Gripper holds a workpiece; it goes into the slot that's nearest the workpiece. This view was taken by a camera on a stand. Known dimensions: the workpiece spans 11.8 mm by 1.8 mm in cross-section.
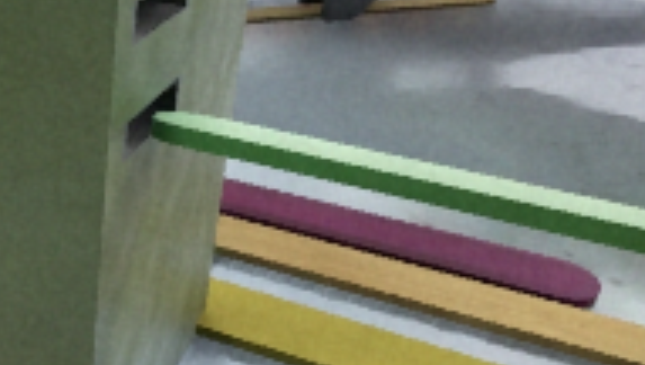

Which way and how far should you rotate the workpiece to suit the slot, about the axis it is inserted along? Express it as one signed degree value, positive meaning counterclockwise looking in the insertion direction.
+16°
